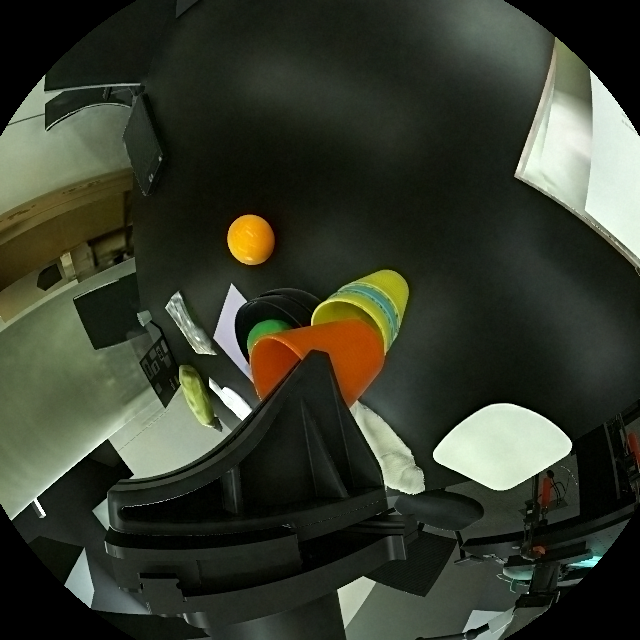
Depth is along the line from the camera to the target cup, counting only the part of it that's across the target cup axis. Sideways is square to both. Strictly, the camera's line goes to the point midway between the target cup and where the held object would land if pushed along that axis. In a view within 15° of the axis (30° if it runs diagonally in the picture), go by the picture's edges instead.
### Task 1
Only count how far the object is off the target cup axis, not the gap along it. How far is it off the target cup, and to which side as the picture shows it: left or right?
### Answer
13.9 mm to the right
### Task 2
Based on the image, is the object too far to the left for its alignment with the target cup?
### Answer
No
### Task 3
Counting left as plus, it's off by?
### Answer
-13.9 mm
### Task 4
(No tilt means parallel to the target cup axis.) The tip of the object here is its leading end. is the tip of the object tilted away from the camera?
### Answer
yes
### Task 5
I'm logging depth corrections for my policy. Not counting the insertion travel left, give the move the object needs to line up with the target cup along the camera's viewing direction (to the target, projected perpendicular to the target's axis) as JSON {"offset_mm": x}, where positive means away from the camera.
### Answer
{"offset_mm": 9.6}
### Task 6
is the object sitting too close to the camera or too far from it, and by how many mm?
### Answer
too close to the camera, 9.6 mm
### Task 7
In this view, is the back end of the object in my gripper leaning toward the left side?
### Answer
Yes
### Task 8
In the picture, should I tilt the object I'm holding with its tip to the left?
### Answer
Yes
